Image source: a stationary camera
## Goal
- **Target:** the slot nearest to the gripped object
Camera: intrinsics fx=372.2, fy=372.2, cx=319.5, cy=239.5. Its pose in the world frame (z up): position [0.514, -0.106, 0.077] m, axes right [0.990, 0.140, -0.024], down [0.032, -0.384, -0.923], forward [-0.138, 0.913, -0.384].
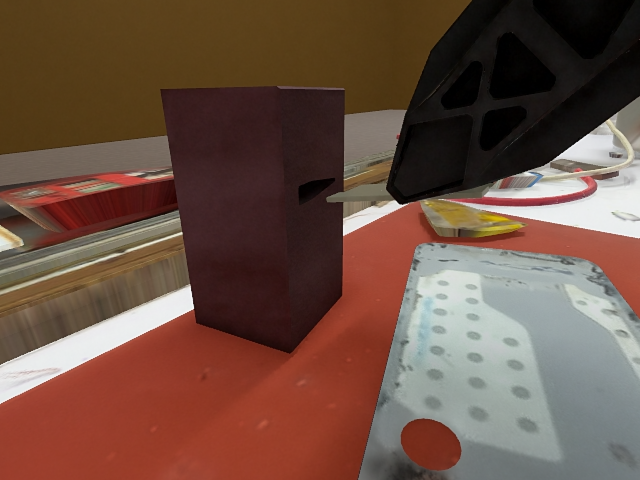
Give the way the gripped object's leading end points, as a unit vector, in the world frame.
[-0.88, 0.44, -0.17]
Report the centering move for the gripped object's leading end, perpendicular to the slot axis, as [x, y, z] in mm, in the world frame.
[-0.4, -1.3, 1.1]
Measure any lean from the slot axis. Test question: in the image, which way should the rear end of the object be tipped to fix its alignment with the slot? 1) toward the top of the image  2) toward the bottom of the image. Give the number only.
2
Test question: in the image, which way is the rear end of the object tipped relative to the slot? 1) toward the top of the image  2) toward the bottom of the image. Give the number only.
1
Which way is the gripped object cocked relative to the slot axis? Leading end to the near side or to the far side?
Far side
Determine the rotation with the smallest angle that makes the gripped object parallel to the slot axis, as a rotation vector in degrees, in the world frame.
[3, 9, 8]
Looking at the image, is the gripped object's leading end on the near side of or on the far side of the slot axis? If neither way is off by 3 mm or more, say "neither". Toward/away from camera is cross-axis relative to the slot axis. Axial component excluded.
neither
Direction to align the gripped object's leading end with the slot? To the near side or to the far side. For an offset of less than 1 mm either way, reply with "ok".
Near side
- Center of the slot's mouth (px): (318, 187)
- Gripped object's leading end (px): (345, 192)
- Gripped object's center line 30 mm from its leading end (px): (451, 187)
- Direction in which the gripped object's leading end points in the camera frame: [-0.81, -0.04, 0.59]
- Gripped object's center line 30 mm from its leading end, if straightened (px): (454, 203)
